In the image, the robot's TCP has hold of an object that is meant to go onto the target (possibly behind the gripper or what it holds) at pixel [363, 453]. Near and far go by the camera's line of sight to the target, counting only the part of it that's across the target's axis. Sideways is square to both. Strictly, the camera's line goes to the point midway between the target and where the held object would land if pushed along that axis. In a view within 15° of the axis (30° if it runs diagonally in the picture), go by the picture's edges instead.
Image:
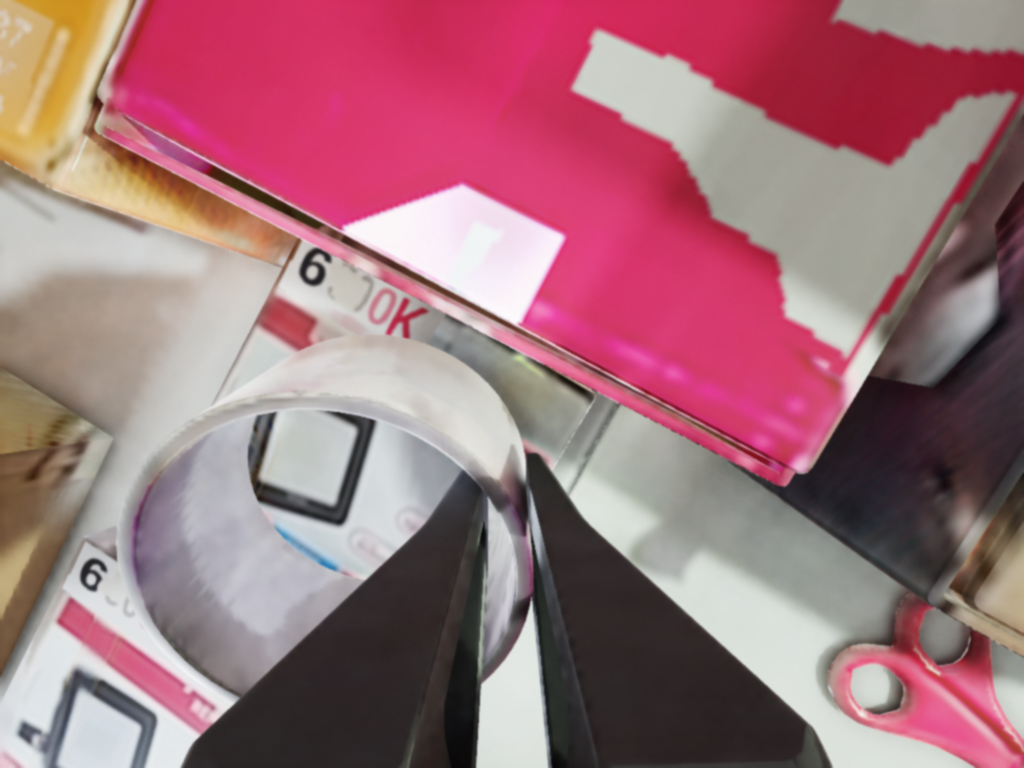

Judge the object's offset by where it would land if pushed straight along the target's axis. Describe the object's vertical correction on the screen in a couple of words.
Move it up

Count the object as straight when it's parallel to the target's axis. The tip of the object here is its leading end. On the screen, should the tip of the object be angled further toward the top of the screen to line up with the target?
No

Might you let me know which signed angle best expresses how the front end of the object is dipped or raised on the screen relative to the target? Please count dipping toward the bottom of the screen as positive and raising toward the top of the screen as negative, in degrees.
-19°

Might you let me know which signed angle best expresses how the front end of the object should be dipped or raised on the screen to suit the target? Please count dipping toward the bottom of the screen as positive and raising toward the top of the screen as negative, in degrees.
+19°

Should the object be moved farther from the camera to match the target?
Yes
